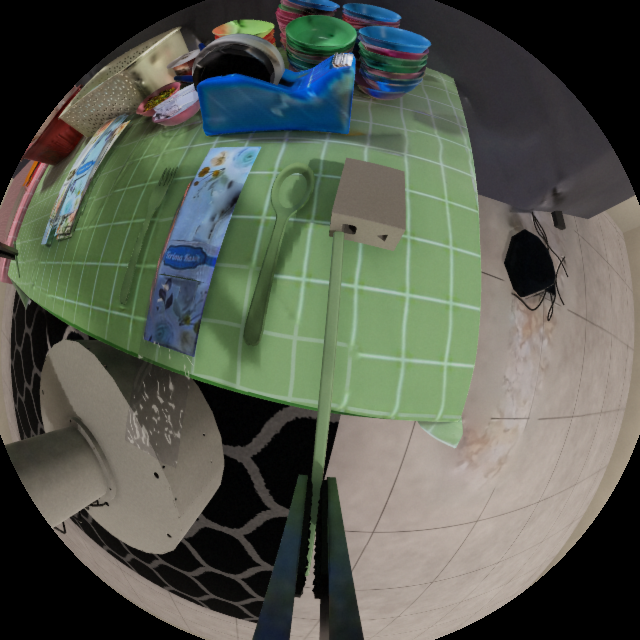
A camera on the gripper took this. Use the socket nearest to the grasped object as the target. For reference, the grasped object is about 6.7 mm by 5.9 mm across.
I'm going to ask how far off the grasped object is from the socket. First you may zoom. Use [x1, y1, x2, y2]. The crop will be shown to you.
[310, 210, 410, 310]
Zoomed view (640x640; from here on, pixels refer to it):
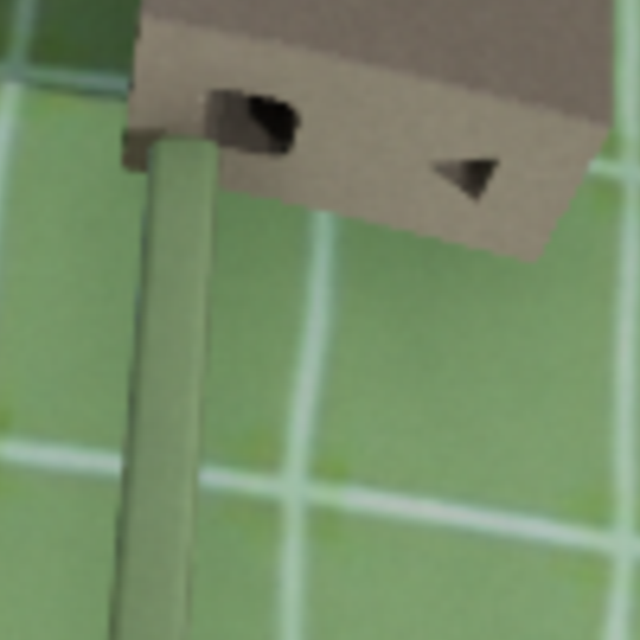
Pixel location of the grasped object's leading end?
(185, 152)
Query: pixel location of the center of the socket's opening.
(247, 123)
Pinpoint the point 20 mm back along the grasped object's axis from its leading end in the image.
(173, 318)
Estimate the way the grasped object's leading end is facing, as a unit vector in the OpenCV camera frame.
[0.10, -0.93, 0.36]
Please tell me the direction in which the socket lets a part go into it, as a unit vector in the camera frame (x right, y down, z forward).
[0.20, -0.93, 0.29]
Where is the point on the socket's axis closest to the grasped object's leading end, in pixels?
(244, 137)
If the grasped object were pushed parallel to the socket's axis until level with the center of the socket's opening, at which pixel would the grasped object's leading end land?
(188, 139)
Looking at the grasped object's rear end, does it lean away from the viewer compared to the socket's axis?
no
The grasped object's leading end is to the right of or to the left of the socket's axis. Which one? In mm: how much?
left, 5.1 mm
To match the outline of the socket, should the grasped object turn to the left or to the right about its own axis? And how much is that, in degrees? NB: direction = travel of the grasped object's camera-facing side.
Can't tell exactly from this view: somewhere between 9° left and 25° right. I'd look again from closer, or from another side.
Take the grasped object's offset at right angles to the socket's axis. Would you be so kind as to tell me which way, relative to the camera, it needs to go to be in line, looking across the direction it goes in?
Toward the camera
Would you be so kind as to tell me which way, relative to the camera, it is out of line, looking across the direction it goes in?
Away from the camera
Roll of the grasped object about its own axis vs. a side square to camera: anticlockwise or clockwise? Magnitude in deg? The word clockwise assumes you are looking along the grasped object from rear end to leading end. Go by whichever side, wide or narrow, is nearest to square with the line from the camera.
Unclear from this view: probably between 9° clockwise and 24° anticlockwise. I'd look again from closer, or from another side.
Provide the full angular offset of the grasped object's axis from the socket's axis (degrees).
7°
